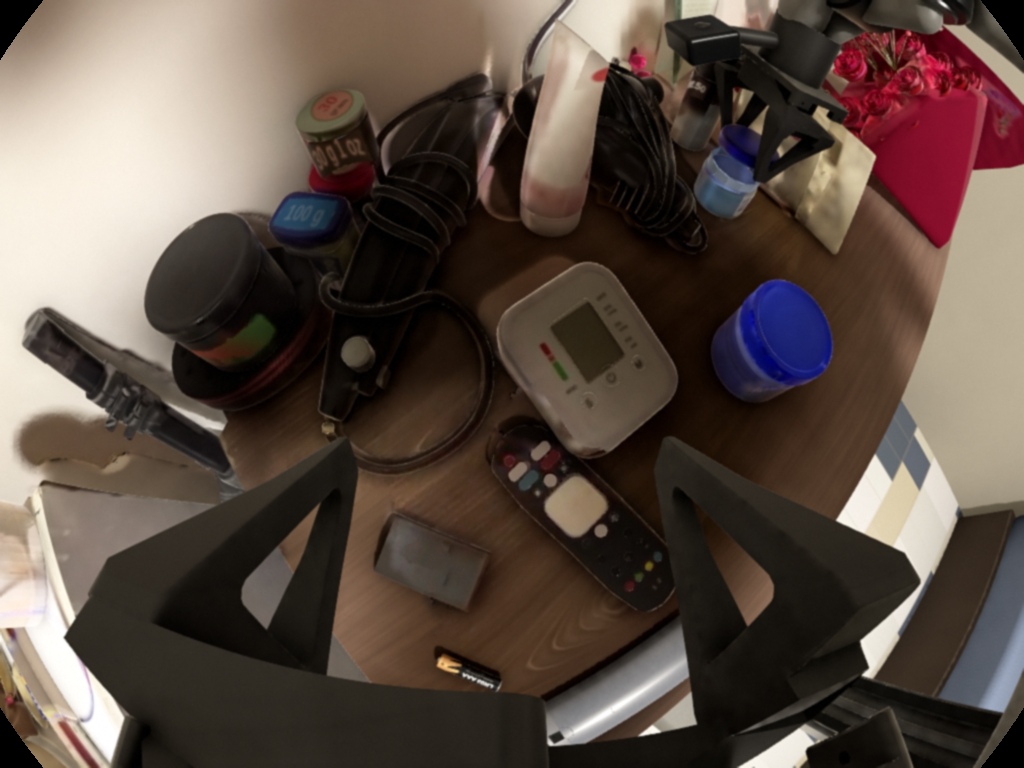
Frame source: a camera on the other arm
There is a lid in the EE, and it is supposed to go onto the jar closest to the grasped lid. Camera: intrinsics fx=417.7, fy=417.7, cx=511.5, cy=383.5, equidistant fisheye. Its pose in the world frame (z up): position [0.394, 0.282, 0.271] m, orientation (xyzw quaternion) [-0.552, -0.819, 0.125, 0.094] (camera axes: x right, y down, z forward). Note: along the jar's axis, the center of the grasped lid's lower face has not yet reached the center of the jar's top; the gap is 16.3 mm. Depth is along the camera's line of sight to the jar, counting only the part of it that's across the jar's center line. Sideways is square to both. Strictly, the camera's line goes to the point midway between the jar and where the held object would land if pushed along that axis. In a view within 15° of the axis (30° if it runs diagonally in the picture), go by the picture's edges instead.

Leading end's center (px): (747, 153)
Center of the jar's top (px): (737, 164)
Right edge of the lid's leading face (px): (775, 169)
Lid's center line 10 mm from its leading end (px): (751, 144)
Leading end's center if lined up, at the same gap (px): (744, 152)
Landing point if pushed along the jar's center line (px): (740, 165)
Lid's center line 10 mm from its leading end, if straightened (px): (751, 145)

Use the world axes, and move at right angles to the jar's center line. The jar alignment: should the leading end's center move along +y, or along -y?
-y

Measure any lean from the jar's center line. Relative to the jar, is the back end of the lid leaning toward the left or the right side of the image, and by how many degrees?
Toward the left side, 4.1 degrees

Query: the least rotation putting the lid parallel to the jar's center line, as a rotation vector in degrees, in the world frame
[-3, 6, 0]

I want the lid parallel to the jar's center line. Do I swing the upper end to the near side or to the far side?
Near side

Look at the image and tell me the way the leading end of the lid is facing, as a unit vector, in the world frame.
[0.11, 0.05, -0.99]

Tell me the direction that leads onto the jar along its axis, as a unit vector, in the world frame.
[0.00, 0.00, -1.00]
